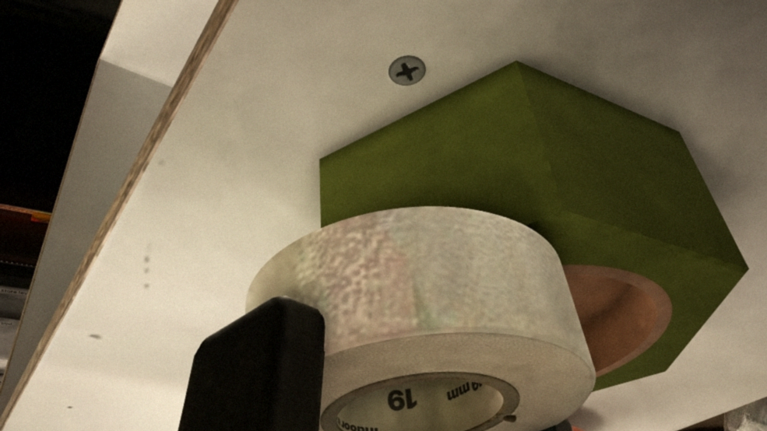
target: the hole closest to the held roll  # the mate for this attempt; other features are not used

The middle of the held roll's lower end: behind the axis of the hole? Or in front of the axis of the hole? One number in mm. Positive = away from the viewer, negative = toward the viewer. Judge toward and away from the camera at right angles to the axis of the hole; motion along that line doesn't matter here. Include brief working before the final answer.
Leading end at (406, 303), hole at (521, 345)
Gap along the axis ≈ 3.4 mm
Pushed straight in, it lands at (404, 286)
Its miss has a component of 76.1 px toward the viewer
Scale that way ≈ 2.34 px/mm
Offset = 76.1 / 2.34 = 32.5 mm
Answer: -32.5
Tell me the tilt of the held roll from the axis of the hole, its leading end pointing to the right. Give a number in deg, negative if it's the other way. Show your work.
Leading end at (406, 303)
20 mm back along its center line: (420, 415)
If it were straight, that would be at (418, 415)
The difference has a component of 2.0 px to the right
At about 6.41 px/mm, that's 2.0 / 6.41 = 0.3 mm
Its back end leans asin(0.3 / 20) = 1° that way, so its leading end points to the left
Answer: -1
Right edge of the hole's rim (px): (655, 323)
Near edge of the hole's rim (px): (519, 278)
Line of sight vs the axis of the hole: 66°
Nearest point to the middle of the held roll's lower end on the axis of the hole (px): (524, 359)
